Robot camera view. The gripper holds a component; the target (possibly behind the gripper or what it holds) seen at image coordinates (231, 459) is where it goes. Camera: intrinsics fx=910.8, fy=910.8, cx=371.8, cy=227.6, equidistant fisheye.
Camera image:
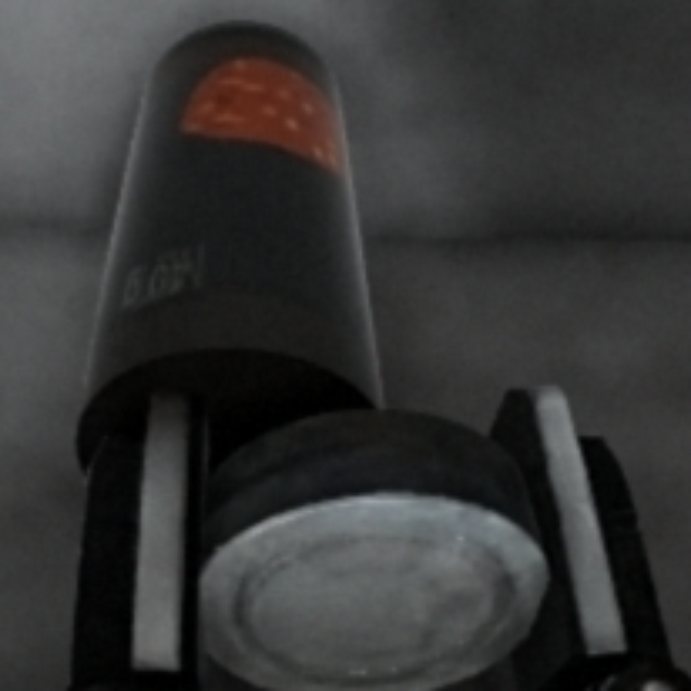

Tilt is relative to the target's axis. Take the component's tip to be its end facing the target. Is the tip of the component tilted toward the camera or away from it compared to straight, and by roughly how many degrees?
Away from the camera, 5°

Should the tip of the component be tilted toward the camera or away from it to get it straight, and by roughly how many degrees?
Toward the camera, 5°

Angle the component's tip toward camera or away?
toward

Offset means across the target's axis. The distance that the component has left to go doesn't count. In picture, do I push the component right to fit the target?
No

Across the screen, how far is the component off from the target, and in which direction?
15.6 mm to the right
